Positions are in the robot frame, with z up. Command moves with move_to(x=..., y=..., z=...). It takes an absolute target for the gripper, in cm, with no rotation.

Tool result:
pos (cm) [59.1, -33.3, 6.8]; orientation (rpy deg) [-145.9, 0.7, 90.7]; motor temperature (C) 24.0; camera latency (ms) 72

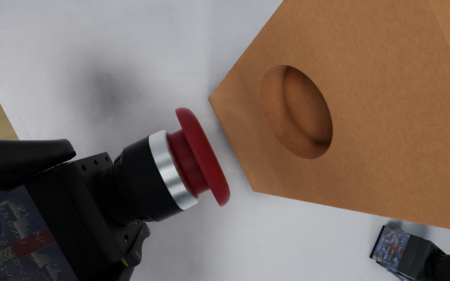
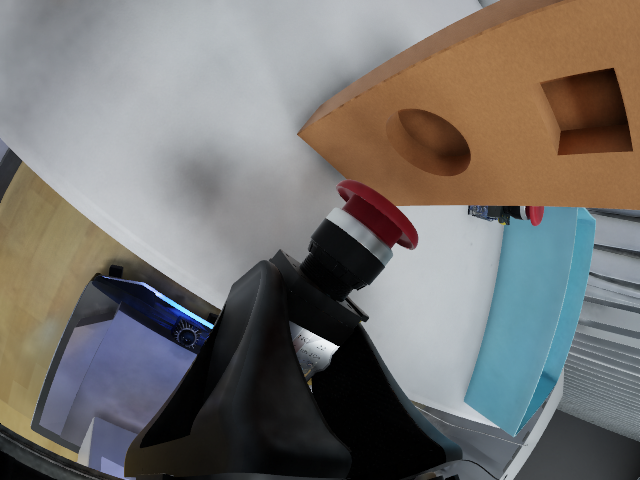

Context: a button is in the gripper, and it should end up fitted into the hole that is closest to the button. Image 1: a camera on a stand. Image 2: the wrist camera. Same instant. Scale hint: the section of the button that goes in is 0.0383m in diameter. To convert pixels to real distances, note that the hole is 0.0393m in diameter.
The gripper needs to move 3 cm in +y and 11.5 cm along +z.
move_to(x=59.1, y=-30.3, z=18.3)
